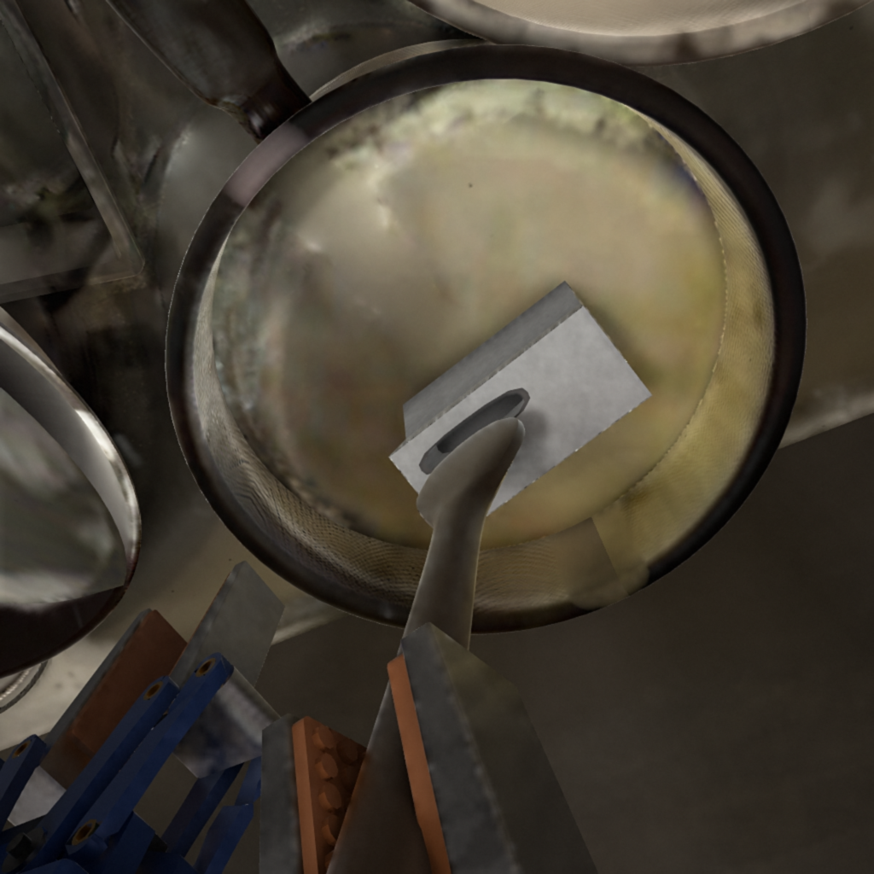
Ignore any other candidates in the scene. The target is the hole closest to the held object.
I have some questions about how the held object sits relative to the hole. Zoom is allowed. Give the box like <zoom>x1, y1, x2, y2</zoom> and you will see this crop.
<zoom>360, 280, 690, 610</zoom>
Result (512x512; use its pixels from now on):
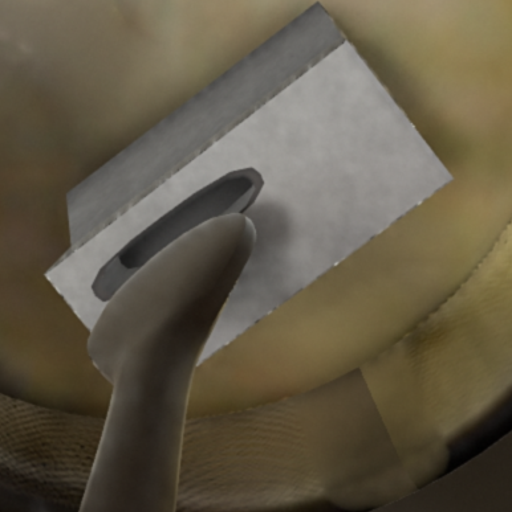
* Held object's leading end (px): (178, 249)
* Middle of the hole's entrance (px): (176, 235)
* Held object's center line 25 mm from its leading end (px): (171, 281)
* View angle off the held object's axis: 14.5°
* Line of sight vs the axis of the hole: 11.6°
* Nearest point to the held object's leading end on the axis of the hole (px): (174, 239)
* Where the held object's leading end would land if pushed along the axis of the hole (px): (180, 245)
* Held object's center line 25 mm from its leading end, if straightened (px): (166, 274)

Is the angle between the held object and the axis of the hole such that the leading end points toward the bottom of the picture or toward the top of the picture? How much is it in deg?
3.3° up

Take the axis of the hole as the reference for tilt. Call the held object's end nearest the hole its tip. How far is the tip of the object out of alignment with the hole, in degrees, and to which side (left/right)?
2.2 degrees, left

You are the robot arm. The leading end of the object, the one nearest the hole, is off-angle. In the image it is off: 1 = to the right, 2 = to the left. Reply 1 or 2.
2

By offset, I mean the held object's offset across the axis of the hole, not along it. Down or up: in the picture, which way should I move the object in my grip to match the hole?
up
